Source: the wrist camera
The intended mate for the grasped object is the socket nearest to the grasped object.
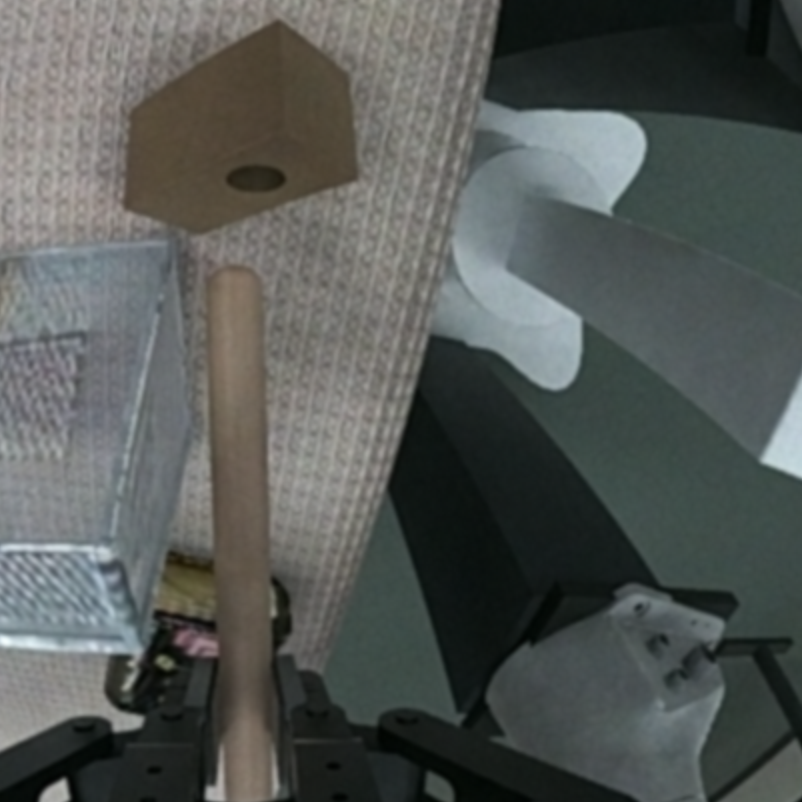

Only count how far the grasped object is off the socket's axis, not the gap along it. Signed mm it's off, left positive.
6 mm

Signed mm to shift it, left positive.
-6 mm

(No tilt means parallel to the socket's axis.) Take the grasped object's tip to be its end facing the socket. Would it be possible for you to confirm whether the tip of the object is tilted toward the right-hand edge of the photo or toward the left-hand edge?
It is tilted toward the left-hand edge.

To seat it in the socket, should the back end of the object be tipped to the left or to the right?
left

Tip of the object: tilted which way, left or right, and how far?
1.5° to the left

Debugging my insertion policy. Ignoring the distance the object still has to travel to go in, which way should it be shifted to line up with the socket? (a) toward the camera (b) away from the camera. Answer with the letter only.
a

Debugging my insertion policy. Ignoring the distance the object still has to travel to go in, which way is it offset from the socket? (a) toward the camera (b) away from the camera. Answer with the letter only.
b

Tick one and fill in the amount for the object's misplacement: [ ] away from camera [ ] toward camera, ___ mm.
Away from camera, 4 mm
